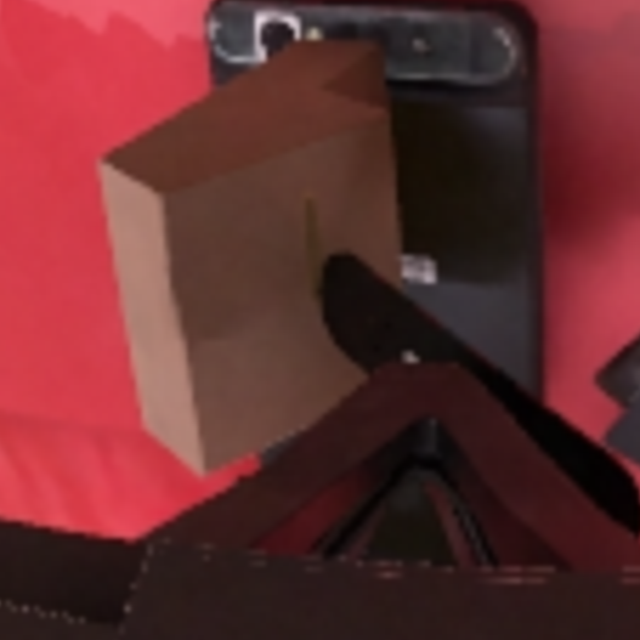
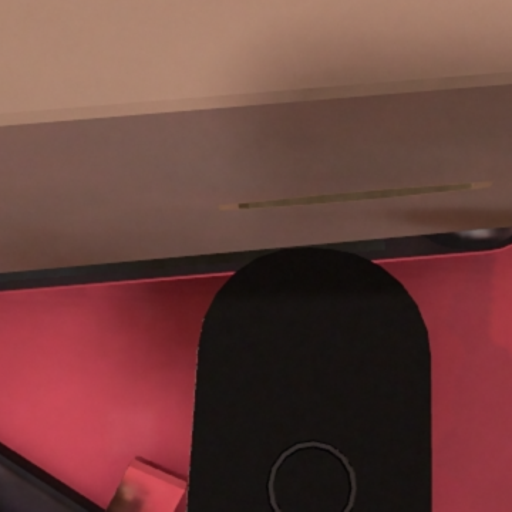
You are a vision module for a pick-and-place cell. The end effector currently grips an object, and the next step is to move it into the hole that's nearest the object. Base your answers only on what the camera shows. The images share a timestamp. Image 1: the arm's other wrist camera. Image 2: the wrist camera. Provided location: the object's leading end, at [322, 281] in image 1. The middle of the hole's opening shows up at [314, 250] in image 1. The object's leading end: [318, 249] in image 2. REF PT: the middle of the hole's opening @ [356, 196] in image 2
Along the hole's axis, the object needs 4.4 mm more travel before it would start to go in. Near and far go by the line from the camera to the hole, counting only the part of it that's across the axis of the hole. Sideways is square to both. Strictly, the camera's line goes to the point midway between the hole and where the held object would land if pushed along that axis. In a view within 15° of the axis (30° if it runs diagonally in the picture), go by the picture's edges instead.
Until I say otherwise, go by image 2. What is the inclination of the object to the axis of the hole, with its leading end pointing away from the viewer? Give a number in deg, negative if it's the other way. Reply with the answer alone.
+6.1

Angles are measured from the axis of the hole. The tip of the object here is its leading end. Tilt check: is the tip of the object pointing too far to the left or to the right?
right
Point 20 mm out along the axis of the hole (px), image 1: [392, 289]

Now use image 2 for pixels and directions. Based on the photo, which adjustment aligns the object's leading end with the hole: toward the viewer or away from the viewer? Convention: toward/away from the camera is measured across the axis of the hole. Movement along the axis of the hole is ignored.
Away

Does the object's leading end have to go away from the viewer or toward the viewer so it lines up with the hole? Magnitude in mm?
2 mm away
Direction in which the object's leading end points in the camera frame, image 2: [0.02, -0.92, 0.40]
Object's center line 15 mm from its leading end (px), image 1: [373, 325]
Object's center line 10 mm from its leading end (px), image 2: [314, 379]
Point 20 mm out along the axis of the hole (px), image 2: [382, 454]
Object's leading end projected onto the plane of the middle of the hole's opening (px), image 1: [306, 272]
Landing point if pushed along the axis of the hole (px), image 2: [313, 194]

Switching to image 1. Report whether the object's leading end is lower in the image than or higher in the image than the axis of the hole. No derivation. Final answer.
Lower

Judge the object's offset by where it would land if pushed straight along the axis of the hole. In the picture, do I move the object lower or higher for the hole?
Move it higher in the picture.
